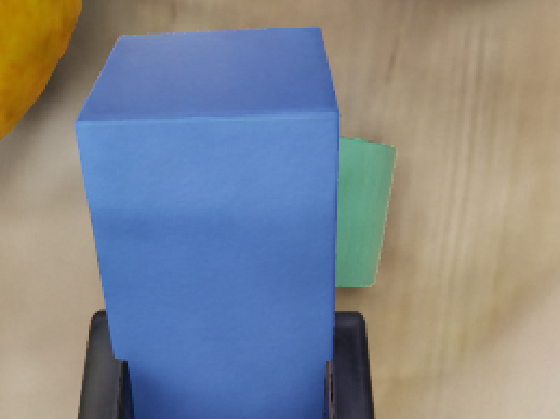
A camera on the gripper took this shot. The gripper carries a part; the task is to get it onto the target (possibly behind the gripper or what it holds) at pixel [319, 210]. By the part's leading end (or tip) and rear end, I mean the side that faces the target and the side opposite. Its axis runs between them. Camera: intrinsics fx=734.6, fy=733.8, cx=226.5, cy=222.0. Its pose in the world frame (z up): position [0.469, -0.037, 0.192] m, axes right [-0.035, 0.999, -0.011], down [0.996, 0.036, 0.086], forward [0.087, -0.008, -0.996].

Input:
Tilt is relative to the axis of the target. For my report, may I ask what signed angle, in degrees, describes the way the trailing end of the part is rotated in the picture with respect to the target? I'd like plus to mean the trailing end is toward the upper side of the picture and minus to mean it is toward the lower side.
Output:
-27°
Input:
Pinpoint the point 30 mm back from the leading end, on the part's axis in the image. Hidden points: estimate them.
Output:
(224,298)
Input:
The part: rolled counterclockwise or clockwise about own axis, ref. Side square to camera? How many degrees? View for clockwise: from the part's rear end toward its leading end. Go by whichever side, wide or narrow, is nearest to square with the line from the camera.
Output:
counterclockwise, 6°
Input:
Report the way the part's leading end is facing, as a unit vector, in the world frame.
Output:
[-0.46, 0.01, -0.89]
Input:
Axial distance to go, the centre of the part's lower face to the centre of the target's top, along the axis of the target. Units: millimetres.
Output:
Unclear when looking along the axis: probably 10 to 28 mm. A side view would settle it.
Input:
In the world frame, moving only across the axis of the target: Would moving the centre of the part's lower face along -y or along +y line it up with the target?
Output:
+y
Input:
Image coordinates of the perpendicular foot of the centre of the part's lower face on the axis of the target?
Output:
(332,217)
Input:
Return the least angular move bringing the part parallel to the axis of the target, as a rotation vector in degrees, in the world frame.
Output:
[-1, -27, 0]
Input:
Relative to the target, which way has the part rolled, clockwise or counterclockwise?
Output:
counterclockwise
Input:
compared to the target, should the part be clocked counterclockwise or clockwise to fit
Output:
clockwise
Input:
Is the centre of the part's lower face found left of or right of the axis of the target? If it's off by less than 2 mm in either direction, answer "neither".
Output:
left
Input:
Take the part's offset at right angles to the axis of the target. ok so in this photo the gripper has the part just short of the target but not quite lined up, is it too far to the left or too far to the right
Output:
too far to the left
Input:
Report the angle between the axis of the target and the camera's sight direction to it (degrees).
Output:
8°
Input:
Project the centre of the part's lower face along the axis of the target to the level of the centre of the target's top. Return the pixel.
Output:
(230,202)
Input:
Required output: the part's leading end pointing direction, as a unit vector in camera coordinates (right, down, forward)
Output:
[0.04, -0.53, 0.85]
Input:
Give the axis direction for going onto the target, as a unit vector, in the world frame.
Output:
[0.00, 0.00, -1.00]
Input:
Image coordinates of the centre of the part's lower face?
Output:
(229,208)
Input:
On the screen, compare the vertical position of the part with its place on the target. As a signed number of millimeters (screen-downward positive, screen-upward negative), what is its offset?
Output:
-1.9 mm
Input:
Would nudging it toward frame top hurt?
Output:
Yes
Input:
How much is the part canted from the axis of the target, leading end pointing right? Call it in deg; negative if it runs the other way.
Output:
1
